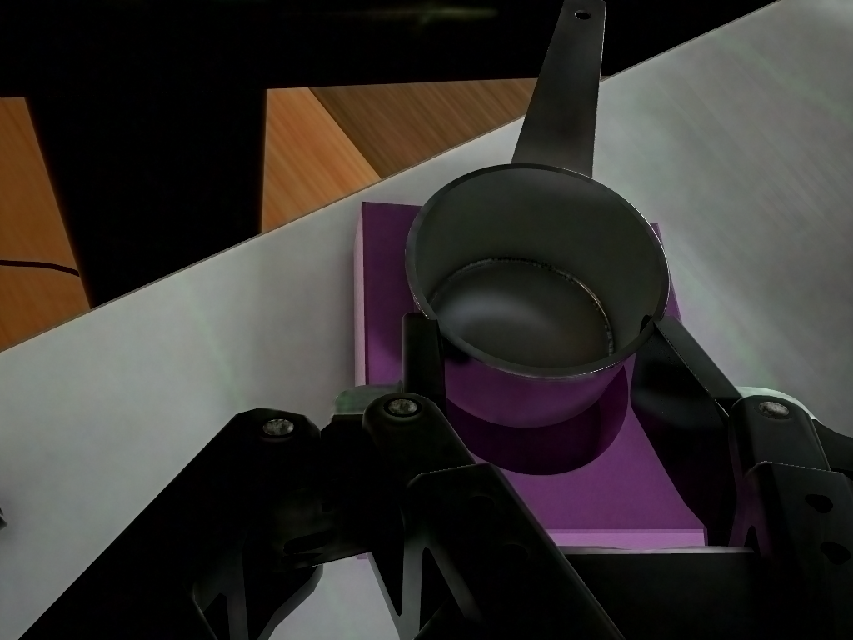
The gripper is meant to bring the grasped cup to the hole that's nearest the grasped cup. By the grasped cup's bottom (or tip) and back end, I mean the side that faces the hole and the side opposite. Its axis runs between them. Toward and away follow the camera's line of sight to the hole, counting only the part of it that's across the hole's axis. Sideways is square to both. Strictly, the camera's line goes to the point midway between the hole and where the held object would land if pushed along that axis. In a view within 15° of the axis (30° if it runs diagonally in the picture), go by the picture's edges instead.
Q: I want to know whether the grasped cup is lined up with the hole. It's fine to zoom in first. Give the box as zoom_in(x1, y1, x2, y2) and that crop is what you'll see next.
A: zoom_in(260, 200, 690, 630)
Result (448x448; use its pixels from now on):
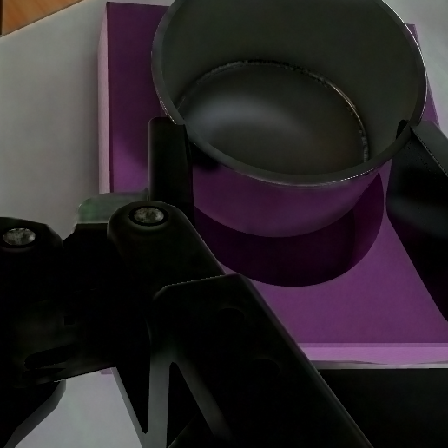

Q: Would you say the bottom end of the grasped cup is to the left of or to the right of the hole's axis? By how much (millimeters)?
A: left, 6.5 mm

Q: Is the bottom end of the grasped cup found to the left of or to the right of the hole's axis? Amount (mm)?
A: left, 6.5 mm

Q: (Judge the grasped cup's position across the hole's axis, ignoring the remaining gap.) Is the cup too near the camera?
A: No

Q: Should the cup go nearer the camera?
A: Yes
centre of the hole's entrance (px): [278, 179]
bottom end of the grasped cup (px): [266, 144]
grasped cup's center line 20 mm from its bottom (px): [281, 94]
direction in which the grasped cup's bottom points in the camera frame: [-0.05, 0.55, 0.84]
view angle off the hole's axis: 32°
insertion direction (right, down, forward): [-0.18, 0.50, 0.85]
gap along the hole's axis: 8.1 mm
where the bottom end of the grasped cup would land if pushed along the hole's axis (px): [257, 160]
